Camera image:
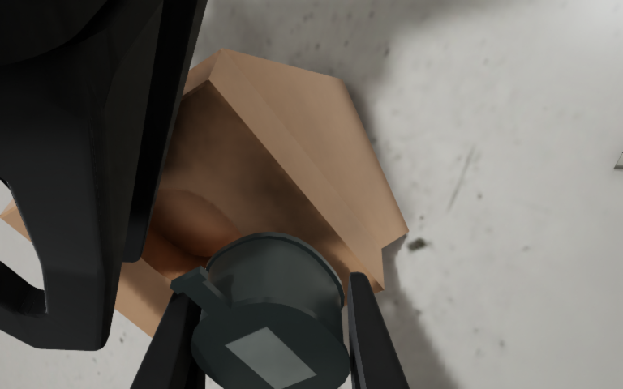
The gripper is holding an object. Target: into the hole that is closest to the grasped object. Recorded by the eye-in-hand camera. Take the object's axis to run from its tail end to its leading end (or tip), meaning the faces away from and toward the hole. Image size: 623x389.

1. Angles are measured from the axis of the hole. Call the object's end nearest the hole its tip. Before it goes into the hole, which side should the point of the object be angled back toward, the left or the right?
It should be angled back toward the right.
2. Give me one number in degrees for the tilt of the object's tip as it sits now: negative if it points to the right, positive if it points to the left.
+3°
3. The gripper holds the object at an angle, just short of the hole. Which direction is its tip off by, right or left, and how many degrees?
Left, 3 degrees
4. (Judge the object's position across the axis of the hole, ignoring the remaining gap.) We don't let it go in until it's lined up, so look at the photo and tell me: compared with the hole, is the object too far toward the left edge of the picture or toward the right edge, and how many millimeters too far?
Toward the right edge, 23.9 mm
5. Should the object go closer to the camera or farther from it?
Farther
